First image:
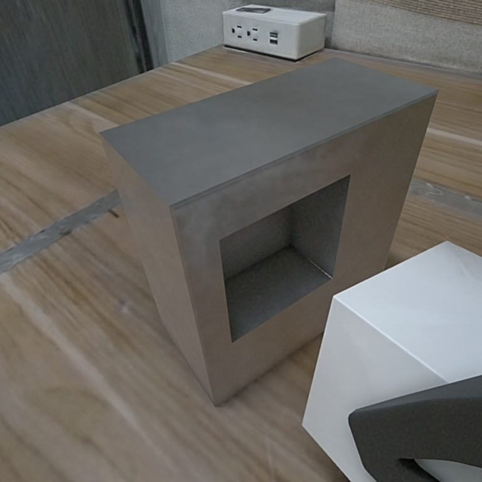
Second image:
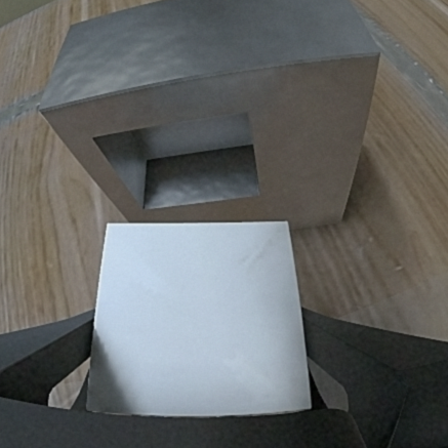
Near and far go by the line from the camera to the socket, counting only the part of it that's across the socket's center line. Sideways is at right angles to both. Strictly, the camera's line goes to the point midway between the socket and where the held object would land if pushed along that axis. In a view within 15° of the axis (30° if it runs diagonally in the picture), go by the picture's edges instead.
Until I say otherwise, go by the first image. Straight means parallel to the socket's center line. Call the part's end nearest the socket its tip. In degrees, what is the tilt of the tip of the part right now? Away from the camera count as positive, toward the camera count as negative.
+4°

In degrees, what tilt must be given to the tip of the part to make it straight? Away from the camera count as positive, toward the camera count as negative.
-4°

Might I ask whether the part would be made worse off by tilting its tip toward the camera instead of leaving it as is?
No

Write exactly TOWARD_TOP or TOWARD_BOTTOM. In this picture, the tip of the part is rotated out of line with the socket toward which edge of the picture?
TOWARD_BOTTOM

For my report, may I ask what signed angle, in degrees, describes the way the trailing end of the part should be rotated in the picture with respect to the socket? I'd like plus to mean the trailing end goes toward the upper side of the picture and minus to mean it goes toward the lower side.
-4°

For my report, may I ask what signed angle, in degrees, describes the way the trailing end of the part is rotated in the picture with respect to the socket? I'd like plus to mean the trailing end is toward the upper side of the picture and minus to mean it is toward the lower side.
+4°

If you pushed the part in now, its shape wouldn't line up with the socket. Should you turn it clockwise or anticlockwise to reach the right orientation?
Turn it anticlockwise.

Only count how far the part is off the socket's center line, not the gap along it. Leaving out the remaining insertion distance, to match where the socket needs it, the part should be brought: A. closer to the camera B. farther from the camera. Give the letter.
A
